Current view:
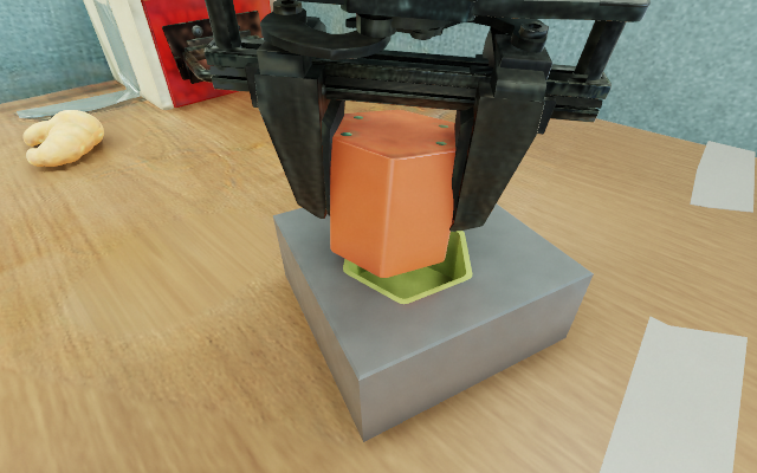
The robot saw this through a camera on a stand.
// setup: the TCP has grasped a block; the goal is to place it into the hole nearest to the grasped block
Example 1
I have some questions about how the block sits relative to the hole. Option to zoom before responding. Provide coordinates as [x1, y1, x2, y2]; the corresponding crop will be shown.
[260, 80, 510, 330]
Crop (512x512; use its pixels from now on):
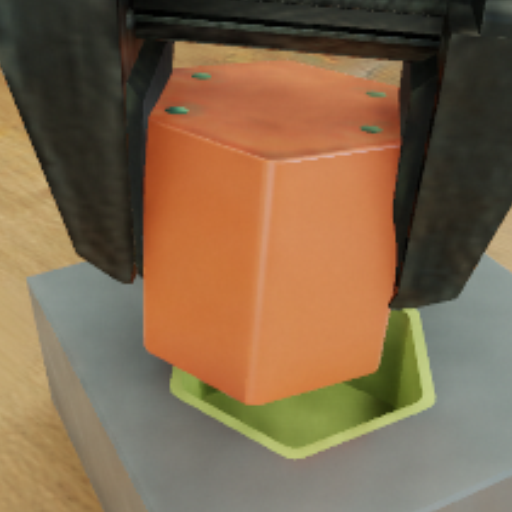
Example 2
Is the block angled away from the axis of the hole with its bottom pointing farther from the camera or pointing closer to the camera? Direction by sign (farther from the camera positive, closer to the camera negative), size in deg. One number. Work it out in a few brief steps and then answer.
If it were straight, the block would be seen about 52° from end-on
It's seen about 57° from end-on
Its top leans 57 - 52 = 5° farther from the camera, so its bottom points closer to the camera
Answer: -5
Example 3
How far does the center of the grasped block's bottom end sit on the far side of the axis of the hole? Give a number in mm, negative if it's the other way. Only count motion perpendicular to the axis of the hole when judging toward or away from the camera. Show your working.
Bottom at (261, 324), hole at (298, 350)
Gap along the axis ≈ 4.1 mm
Pushed straight in, it lands at (261, 343)
Its miss has a component of 6.6 px farther from the camera
Scale that way ≈ 3.65 px/mm
Offset = 6.6 / 3.65 = 1.8 mm
Answer: 1.8
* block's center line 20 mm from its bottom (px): (270, 219)
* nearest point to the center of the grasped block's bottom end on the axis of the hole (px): (299, 331)
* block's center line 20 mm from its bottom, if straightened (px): (261, 224)
